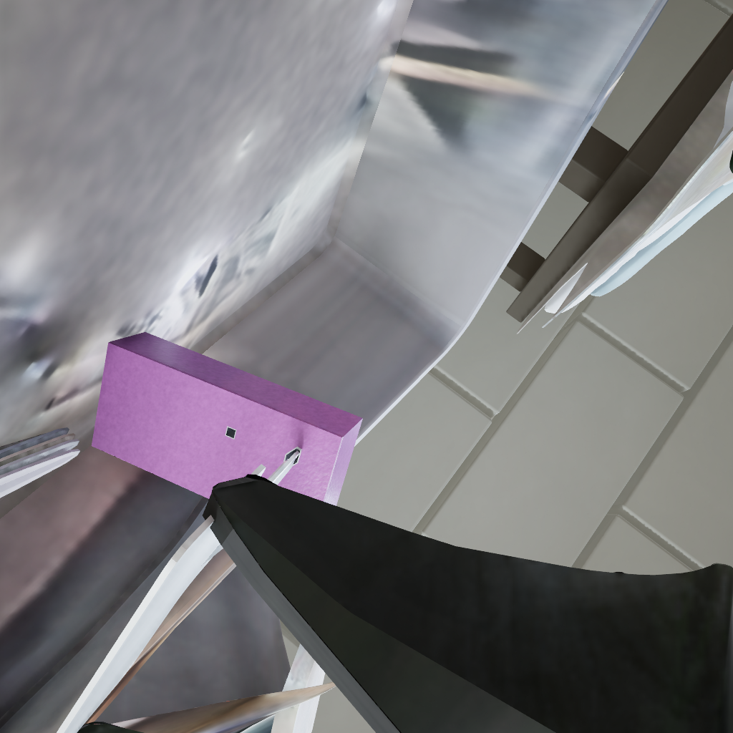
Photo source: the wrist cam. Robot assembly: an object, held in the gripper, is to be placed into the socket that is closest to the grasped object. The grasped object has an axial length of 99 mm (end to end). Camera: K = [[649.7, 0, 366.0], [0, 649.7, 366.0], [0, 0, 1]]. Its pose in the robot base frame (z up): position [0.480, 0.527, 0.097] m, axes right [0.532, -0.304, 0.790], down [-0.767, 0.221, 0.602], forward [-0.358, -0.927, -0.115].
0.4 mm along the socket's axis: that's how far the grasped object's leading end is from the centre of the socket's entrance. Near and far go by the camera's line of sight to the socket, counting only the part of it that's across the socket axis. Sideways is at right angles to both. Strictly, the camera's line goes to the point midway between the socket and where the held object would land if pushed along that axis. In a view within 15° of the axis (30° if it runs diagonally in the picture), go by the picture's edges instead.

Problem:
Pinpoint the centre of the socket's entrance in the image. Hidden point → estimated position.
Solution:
(291, 458)
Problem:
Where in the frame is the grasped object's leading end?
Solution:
(296, 454)
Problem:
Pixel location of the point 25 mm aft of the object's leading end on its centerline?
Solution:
(265, 489)
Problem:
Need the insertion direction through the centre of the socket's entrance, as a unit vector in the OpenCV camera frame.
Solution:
[0.30, -0.22, 0.93]
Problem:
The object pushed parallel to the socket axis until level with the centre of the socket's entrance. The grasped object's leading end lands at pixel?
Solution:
(297, 453)
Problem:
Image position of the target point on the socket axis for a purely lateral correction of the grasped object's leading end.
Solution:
(291, 458)
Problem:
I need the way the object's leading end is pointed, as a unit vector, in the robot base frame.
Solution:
[-0.03, -1.00, -0.08]
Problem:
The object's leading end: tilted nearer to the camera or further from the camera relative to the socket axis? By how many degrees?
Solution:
further, 2.7 deg
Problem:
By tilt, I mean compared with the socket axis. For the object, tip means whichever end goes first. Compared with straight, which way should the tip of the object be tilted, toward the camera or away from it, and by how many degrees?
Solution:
Toward the camera, 2.7°
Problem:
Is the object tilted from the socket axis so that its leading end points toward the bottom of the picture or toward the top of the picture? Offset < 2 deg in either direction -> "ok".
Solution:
up
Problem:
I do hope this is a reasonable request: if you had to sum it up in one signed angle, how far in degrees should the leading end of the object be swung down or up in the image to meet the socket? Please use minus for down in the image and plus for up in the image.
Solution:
-3.9°
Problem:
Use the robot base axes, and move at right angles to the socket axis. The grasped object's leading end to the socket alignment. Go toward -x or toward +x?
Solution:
-x
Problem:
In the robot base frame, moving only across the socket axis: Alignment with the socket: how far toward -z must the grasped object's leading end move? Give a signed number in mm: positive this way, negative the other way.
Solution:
+0.6
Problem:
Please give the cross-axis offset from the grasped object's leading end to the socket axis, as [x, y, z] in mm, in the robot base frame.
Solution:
[-2.5, 0.0, -0.6]
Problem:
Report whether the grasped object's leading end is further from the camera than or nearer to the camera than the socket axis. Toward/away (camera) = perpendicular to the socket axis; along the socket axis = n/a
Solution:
nearer
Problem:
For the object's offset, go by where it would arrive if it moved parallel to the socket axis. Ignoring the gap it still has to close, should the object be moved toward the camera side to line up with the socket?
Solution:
No
